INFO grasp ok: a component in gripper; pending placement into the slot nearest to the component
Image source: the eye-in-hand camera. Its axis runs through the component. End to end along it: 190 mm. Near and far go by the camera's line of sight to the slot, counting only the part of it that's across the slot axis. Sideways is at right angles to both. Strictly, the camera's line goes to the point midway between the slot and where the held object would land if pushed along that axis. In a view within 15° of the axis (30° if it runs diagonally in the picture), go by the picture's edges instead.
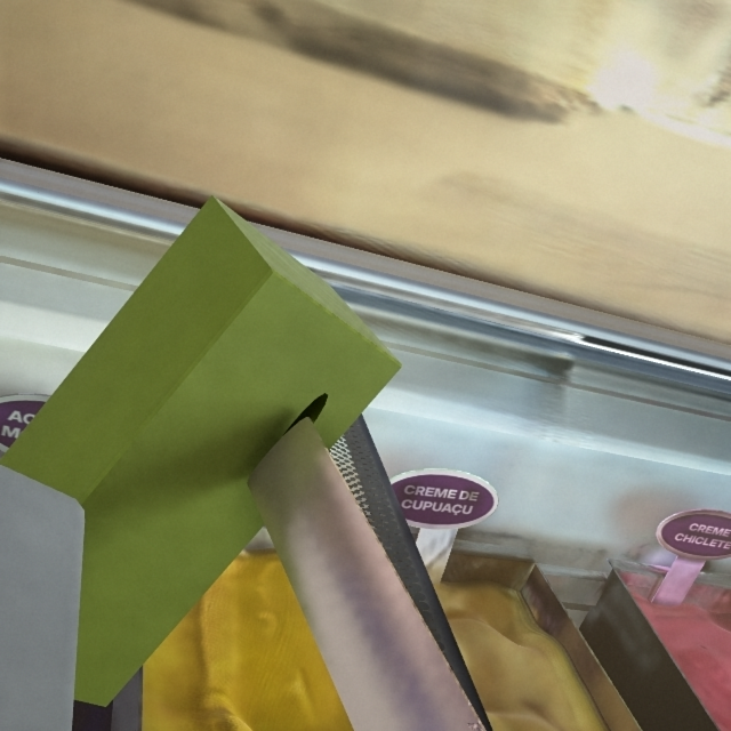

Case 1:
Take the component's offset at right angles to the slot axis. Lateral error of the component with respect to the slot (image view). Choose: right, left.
Left
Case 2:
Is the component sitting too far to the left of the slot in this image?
Yes
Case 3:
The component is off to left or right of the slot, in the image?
Left
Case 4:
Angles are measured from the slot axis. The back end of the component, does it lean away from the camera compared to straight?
Yes
